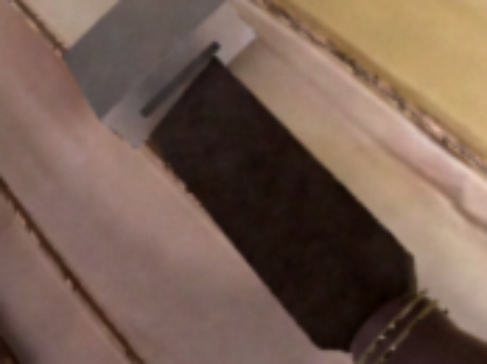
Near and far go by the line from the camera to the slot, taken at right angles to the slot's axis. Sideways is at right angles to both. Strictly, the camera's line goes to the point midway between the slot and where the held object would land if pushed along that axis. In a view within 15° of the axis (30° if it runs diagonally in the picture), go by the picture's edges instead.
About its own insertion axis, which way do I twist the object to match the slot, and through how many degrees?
Clockwise, through 9 degrees.

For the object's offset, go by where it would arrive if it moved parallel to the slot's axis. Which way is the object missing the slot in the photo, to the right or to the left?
It's missing it to the left.

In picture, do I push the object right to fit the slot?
Yes

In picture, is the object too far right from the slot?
No

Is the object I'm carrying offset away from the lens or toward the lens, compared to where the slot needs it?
It's offset away from the lens.

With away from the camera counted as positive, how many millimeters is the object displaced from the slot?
2.7 mm

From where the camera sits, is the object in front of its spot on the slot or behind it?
behind
